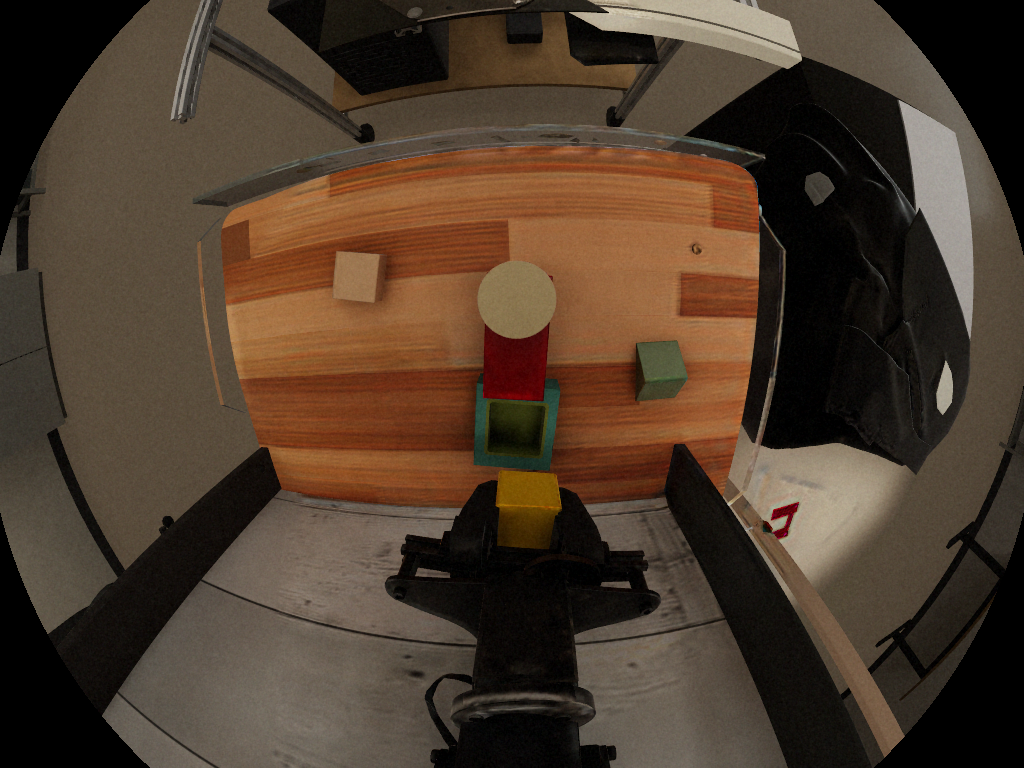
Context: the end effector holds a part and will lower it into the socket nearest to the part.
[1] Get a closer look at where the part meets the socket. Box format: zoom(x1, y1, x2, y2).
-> zoom(420, 360, 650, 590)
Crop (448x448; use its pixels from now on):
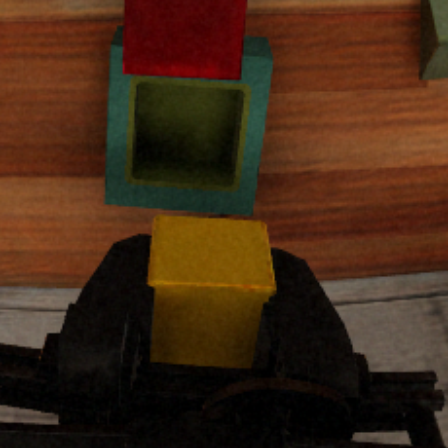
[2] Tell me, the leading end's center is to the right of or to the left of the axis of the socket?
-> right
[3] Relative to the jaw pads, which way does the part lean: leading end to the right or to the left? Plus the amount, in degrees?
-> 1.3 degrees left
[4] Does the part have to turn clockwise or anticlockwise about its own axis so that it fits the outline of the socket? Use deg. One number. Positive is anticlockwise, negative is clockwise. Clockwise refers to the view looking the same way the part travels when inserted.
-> -0.5
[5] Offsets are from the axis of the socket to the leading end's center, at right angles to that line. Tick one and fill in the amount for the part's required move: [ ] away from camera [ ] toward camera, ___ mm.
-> Toward camera, 16.0 mm
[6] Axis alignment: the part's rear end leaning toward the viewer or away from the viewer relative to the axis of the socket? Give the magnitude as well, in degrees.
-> 0.6 degrees away
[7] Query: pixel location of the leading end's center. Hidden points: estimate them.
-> (205, 262)
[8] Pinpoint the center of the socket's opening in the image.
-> (186, 136)
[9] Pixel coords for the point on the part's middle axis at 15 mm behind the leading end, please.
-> (206, 297)
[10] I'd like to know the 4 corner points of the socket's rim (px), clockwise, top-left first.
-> (136, 81), (245, 90), (233, 186), (130, 178)
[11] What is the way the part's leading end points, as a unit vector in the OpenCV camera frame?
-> [0.02, -0.32, 0.95]
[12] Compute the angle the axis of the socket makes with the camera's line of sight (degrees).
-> 25.4
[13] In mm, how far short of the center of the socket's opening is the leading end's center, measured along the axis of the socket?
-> 45.2 mm
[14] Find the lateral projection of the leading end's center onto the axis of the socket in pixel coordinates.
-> (183, 211)
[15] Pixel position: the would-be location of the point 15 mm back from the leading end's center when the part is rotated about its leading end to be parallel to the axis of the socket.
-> (206, 296)
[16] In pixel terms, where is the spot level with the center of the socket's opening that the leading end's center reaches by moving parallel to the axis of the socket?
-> (204, 180)
